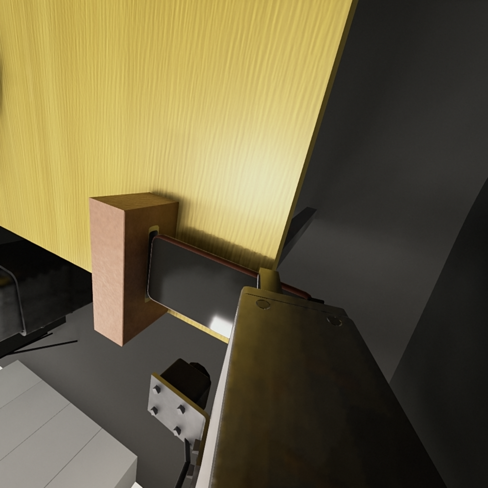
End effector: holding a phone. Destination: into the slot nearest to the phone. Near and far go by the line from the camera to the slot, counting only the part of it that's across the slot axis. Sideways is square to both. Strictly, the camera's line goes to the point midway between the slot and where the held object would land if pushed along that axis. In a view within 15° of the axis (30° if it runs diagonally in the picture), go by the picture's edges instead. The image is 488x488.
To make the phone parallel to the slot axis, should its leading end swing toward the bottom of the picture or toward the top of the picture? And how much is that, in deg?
0°
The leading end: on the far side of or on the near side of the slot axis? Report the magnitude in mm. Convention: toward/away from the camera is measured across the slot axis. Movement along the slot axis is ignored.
Near side, 2.6 mm
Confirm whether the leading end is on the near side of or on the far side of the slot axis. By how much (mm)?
Near side, 2.6 mm
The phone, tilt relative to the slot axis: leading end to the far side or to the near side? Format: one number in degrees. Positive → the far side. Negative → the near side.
-2
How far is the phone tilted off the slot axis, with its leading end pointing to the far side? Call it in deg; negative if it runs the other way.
-2
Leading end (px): (151, 265)
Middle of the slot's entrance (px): (151, 265)
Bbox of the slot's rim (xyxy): [145, 230, 157, 298]
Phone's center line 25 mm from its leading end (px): (171, 274)
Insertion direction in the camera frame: [-0.90, -0.32, 0.30]
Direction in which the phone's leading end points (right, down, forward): [-0.90, -0.34, 0.27]
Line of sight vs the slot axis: 54°
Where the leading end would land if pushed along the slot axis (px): (150, 264)
